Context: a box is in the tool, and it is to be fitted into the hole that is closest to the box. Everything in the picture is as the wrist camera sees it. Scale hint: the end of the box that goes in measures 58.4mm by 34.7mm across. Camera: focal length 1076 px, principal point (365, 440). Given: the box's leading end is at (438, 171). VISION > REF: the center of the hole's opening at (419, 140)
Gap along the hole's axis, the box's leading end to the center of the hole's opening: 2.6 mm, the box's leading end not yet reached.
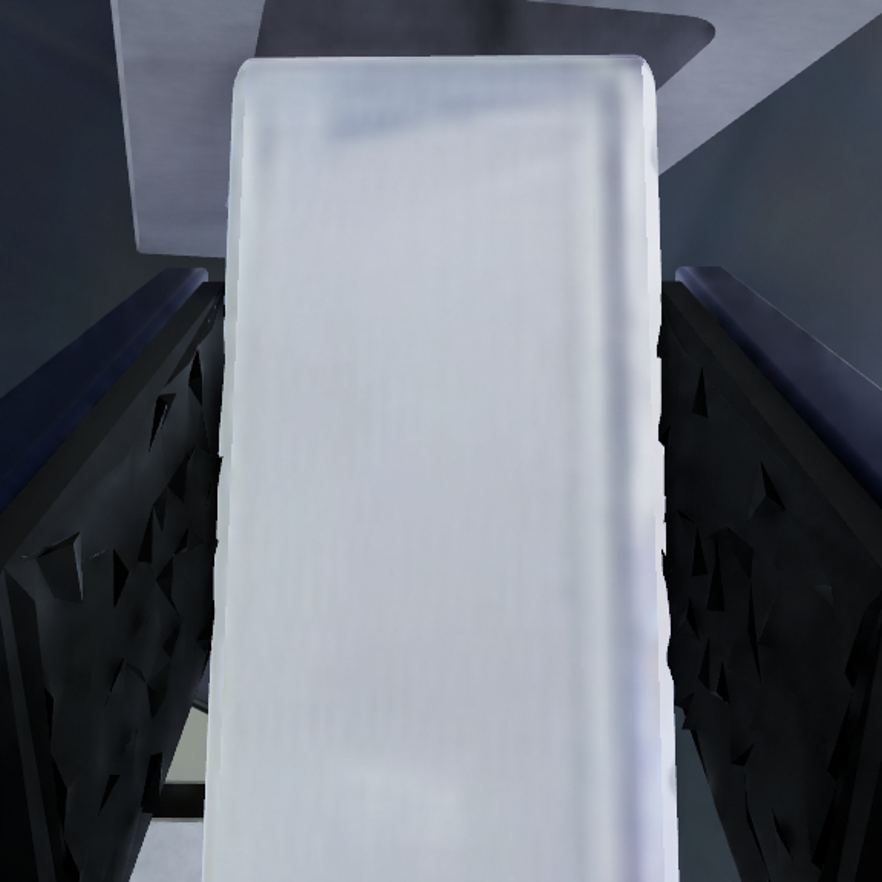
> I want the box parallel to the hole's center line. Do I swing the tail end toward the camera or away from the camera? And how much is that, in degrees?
3.7° away
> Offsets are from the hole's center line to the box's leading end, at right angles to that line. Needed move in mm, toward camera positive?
2 mm
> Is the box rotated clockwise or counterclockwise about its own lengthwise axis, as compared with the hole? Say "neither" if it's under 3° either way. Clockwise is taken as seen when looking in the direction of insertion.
counterclockwise
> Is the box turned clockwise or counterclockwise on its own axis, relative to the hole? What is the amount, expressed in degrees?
14.0° counterclockwise
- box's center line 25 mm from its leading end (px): (436, 404)
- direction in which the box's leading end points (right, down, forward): [0.02, -0.99, 0.15]
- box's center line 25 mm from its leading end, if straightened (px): (437, 407)
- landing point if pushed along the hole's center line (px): (438, 148)
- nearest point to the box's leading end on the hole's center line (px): (418, 164)
